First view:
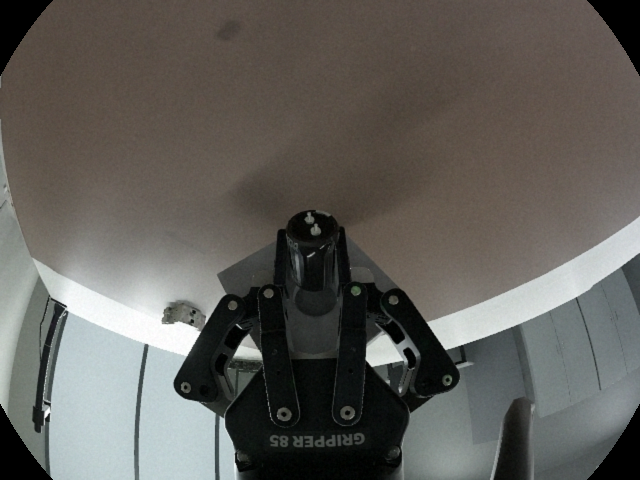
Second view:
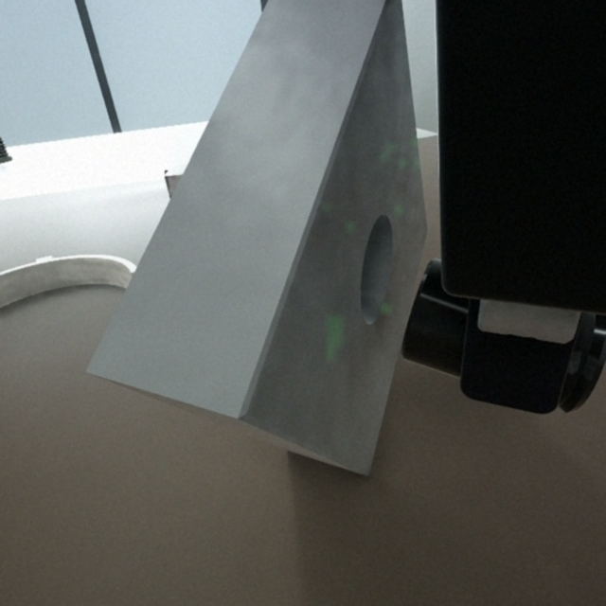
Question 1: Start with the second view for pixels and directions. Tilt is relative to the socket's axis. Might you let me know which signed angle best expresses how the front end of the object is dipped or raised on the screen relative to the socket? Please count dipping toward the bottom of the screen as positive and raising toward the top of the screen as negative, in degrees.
-8°

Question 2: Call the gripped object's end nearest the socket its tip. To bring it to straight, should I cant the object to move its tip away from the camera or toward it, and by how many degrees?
Tip away from the camera, 4°

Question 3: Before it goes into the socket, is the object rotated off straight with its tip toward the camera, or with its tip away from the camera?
It's rotated with its tip toward the camera.

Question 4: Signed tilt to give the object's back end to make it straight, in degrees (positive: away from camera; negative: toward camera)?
-4°

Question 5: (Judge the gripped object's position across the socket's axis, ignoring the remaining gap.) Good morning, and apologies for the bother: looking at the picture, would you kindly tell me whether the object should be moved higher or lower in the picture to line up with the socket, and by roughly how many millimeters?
Higher, by 9 mm

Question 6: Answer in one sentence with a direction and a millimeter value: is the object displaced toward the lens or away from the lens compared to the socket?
It is displaced 6 mm away from the lens.
